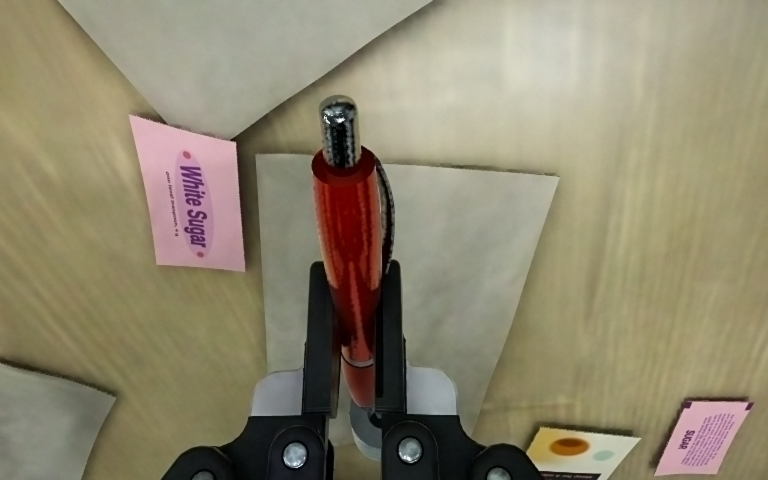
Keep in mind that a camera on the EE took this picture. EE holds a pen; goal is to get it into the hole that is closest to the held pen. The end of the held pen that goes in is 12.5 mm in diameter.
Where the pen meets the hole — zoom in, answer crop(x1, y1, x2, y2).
crop(310, 350, 410, 450)
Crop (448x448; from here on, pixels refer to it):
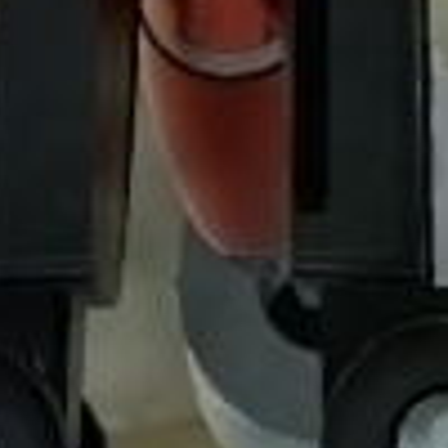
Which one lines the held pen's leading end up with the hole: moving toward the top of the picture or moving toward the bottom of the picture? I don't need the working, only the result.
Up
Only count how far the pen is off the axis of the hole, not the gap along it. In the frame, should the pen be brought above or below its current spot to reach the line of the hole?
Above
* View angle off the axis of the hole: 11°
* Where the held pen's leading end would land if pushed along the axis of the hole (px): (260, 284)
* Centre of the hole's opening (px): (330, 275)
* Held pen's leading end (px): (258, 254)
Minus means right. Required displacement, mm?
-6.2 mm
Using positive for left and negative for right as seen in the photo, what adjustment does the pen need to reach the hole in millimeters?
-6.2 mm
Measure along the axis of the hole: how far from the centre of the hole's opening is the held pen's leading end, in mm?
Can't tell exactly when looking along the axis: probably 0 to 17 mm. A look from the side would settle it.
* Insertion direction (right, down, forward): [-0.01, 0.51, 0.86]
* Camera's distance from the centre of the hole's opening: 20.7 cm
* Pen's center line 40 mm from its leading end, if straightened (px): (247, 127)
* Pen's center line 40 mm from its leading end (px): (239, 64)
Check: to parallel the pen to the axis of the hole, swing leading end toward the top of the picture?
Yes
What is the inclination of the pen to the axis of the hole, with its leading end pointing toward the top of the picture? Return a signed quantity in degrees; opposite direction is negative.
-6
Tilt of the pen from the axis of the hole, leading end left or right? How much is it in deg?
Right, 1°
